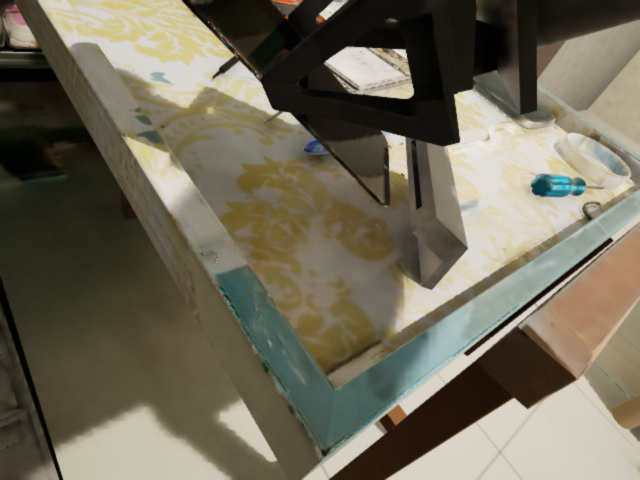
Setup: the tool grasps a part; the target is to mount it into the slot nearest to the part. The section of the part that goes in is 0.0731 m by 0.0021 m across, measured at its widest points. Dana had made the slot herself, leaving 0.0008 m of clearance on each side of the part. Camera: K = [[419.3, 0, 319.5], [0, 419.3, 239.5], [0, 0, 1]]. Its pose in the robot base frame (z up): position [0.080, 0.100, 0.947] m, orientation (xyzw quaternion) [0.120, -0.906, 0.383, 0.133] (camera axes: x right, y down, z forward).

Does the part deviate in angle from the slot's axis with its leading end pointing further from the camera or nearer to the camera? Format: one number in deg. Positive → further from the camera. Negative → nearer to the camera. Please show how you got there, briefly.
If it were straight, the part would be seen about 64° from end-on
It's seen about 62° from end-on
Its tail end leans 64 - 62 = 2° nearer to the camera, so its leading end points further from the camera
Answer: 2
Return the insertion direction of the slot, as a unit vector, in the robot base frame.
[-0.91, 0.00, -0.42]
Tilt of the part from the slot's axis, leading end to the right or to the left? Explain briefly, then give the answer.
Leading end at [388, 173]
50 mm back along its center line: [332, 111]
If it were straight, that would be at [328, 113]
The difference has a component of 5.0 px to the right
At about 1.94 px/mm, that's 5.0 / 1.94 = 2.6 mm
Its tail end leans asin(2.6 / 50) = 3° that way, so its leading end points to the left
Answer: left
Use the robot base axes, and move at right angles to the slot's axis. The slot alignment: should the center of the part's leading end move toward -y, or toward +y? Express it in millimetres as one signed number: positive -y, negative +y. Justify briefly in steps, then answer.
Move to the right ≈ 12.3 mm, along [-0.39, -0.36, 0.85]
Move further from the camera ≈ 12.6 mm, along [0.15, -0.93, -0.33]
y: 12.3 × -0.36 + 12.6 × -0.93 = -16.1 mm
Answer: 16.1
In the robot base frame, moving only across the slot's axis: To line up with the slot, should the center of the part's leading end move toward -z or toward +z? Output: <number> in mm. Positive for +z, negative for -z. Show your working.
Move to the right ≈ 12.3 mm, along [-0.39, -0.36, 0.85]
Move further from the camera ≈ 12.6 mm, along [0.15, -0.93, -0.33]
z: 12.3 × 0.85 + 12.6 × -0.33 = 6.3 mm
Answer: 6.3
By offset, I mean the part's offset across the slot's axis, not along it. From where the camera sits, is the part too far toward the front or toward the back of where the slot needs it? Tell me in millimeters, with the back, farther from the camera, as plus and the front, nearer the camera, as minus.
-12.6 mm
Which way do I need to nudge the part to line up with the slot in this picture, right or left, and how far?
Right, 12.3 mm
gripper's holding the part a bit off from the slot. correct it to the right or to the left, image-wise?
to the right
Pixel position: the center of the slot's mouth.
[415, 170]
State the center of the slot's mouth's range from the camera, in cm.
27.1 cm
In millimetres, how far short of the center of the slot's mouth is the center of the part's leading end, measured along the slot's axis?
18.0 mm
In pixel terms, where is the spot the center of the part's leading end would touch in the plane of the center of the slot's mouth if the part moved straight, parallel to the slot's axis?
[407, 192]
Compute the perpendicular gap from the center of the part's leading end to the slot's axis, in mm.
17.6 mm
